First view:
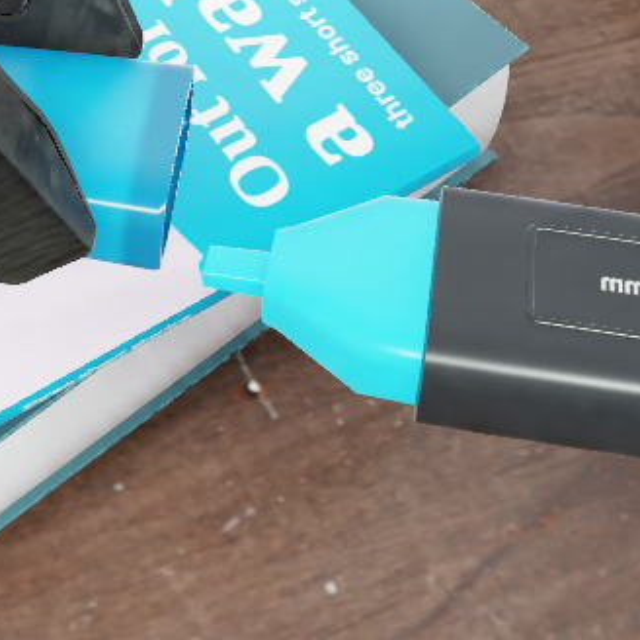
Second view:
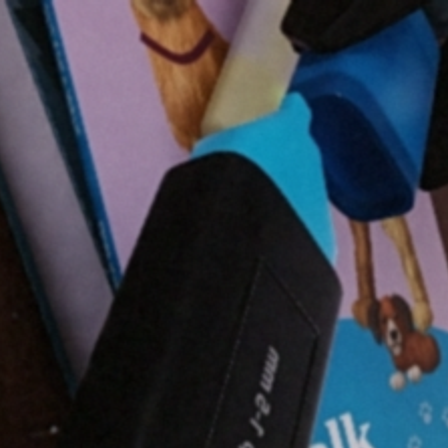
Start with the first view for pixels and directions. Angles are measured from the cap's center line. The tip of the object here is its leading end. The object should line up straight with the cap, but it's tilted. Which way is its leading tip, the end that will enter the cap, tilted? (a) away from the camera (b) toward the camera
a
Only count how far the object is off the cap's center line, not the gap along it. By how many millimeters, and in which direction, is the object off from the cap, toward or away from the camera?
13 mm toward the camera
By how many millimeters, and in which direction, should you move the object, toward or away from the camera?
13 mm away from the camera
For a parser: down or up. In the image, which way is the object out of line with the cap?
down
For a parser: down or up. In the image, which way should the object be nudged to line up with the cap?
up
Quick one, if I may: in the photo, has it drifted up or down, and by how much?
Down, 11 mm
